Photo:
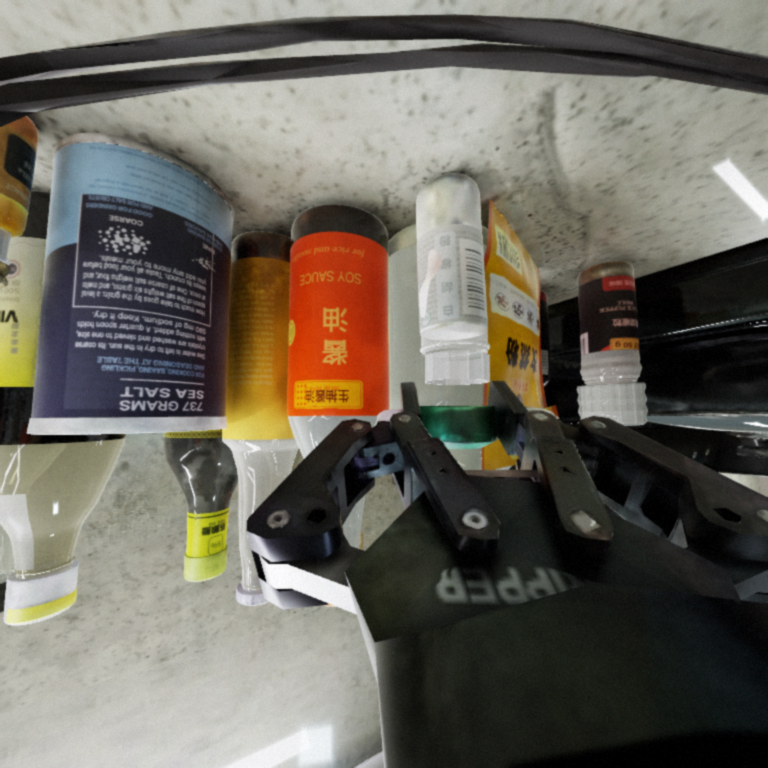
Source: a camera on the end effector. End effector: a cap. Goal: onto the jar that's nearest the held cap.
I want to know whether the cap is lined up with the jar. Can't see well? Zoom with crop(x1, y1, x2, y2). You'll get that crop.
crop(360, 330, 510, 480)
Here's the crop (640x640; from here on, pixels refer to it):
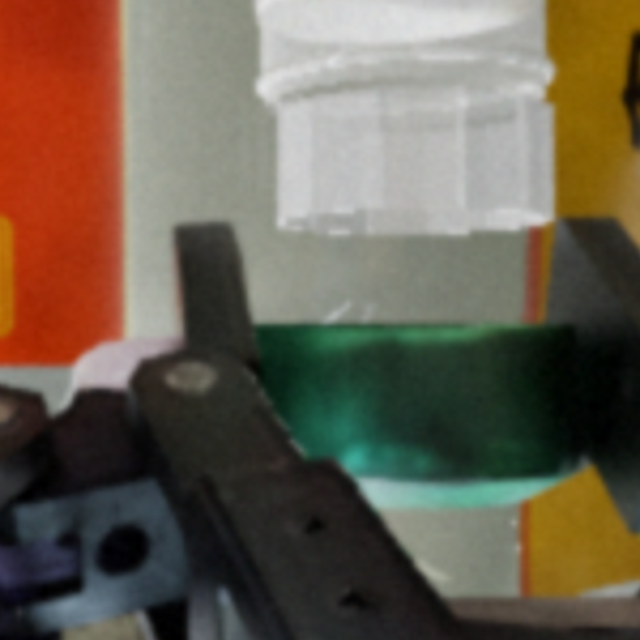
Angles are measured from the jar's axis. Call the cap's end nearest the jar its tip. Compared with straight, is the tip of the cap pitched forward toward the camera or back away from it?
The tip is pitched forward toward the camera.
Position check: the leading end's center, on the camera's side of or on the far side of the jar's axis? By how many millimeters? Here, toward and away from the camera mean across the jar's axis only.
Unclear from this view: probably between 34.0 mm to the camera's side and 10.0 mm to the camera's side. I'd look again from closer, or from another side.
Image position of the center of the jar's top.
(409,223)
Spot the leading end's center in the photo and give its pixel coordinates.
(397,324)
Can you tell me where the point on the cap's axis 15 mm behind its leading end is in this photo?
(399,451)
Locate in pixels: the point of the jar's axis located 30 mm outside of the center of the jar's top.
(414,454)
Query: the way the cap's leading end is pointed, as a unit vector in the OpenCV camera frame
[-0.01, -1.00, 0.06]
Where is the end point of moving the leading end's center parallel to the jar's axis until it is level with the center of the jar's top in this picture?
(395,210)
